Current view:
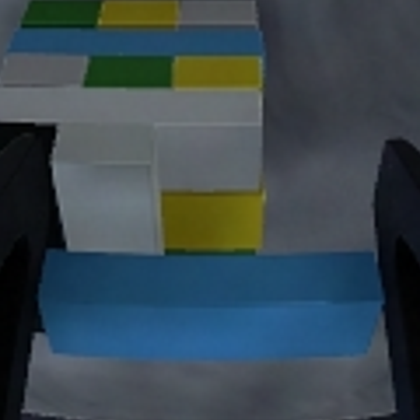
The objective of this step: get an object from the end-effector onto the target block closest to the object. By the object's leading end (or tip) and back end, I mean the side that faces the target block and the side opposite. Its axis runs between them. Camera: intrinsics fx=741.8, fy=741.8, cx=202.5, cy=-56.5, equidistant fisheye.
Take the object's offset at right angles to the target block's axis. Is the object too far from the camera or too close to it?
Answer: Too close to the camera, by 8.1 mm.
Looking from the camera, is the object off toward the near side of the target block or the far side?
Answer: Near side
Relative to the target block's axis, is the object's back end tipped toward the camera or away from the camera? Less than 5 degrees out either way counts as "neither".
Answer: neither
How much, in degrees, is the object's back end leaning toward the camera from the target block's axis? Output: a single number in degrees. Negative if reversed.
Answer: 0
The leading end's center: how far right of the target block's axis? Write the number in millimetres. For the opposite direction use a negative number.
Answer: -0.3
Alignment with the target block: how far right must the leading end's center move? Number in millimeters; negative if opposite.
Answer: +0.3
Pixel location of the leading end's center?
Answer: [210, 284]
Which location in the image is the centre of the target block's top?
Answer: [212, 224]
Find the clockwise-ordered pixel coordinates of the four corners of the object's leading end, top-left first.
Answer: [46, 247], [374, 248], [359, 307], [59, 306]
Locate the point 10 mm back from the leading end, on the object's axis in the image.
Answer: [210, 334]
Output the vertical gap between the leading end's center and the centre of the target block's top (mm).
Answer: 20.5 mm
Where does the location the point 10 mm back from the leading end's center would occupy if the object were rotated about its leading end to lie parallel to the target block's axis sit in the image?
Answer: [209, 334]
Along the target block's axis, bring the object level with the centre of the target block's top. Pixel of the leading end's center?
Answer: [211, 194]
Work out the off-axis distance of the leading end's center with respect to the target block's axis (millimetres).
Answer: 8.1 mm
